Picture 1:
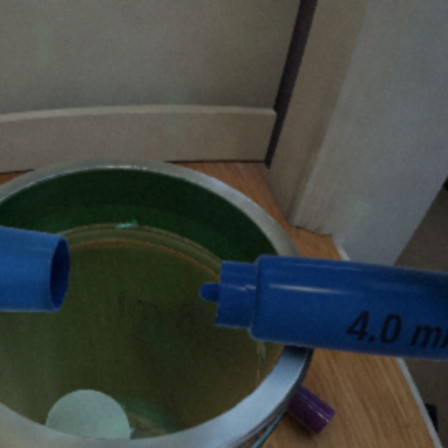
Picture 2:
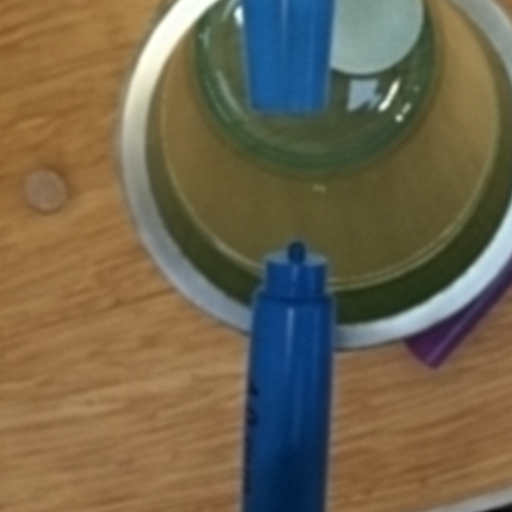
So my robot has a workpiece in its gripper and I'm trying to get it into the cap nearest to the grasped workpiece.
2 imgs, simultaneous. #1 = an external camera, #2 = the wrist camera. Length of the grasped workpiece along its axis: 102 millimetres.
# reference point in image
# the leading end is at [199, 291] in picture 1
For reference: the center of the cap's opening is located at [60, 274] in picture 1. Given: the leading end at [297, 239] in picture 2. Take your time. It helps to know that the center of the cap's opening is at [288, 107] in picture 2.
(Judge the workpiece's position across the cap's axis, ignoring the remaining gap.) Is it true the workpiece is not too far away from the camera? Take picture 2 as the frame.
No
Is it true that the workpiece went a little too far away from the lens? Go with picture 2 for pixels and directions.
Yes
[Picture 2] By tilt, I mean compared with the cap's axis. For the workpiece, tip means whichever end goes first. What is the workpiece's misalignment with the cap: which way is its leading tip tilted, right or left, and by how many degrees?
Right, 3.5 degrees
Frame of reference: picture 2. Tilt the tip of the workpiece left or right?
Left
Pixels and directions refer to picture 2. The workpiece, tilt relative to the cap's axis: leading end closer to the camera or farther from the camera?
farther
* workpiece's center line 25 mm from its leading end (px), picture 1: [328, 304]
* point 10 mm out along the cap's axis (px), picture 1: [112, 278]
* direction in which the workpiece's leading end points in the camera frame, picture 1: [-0.98, -0.10, 0.15]
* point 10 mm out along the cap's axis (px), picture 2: [288, 161]
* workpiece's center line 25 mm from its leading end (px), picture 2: [290, 362]
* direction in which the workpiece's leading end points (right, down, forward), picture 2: [0.06, -0.99, -0.12]
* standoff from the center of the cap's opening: 26.0 mm
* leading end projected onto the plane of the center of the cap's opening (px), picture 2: [297, 105]
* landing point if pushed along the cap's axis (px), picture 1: [64, 278]
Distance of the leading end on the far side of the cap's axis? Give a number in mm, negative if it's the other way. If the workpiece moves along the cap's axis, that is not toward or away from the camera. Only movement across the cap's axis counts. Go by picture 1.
+3.4
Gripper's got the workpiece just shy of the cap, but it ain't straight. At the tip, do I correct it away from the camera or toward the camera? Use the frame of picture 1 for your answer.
Toward
